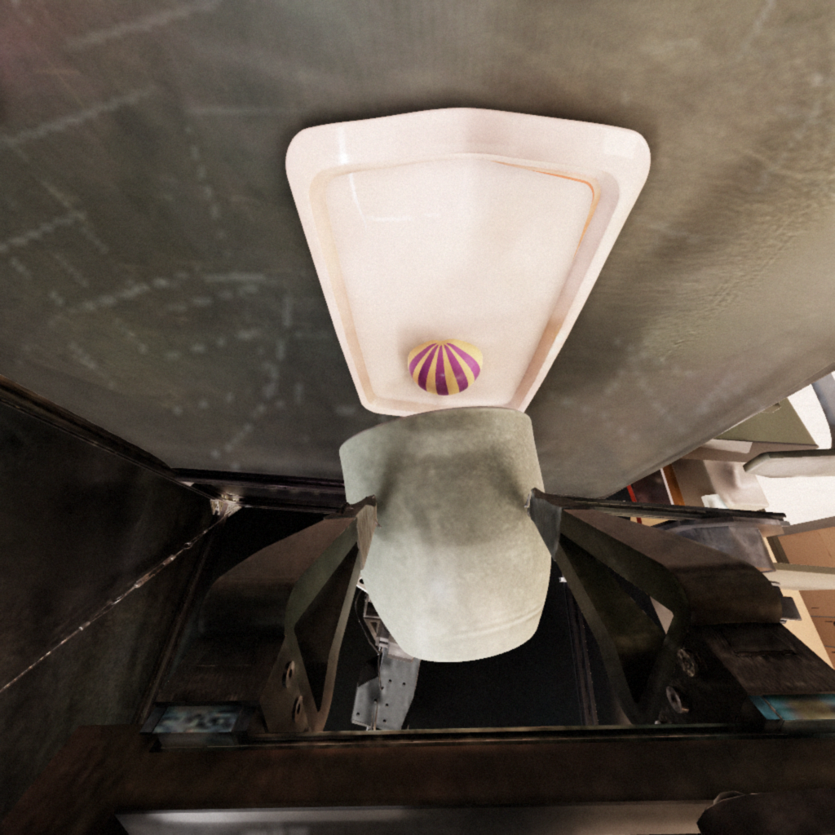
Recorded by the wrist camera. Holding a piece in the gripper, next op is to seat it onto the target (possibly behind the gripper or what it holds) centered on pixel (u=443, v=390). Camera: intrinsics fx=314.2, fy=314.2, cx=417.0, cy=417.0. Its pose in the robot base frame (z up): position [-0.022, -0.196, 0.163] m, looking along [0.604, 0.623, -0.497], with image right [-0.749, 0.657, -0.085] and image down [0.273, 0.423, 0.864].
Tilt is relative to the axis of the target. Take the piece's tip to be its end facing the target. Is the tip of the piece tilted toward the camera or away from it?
toward

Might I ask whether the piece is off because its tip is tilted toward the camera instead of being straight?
Yes

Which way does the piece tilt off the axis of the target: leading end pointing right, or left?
Left

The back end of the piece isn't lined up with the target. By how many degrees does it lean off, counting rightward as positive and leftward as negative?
+13°

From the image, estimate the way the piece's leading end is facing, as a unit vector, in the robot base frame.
[0.04, -0.29, -0.96]

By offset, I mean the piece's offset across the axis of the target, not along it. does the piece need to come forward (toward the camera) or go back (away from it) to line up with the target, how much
forward, 2.9 mm

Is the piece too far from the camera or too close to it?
Too far from the camera, by 2.9 mm.

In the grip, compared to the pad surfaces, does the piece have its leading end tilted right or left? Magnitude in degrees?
Left, 7°

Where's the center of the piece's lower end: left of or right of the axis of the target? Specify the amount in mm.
Left, 3.6 mm

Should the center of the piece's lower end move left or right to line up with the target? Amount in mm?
Right, 3.6 mm

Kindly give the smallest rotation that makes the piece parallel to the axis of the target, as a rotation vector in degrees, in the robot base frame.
[17, 3, 0]
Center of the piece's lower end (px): (435, 439)
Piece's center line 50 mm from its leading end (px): (448, 517)
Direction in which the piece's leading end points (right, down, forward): [-0.14, -0.94, 0.32]
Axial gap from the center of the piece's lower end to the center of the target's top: 38.7 mm
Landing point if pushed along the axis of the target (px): (438, 392)
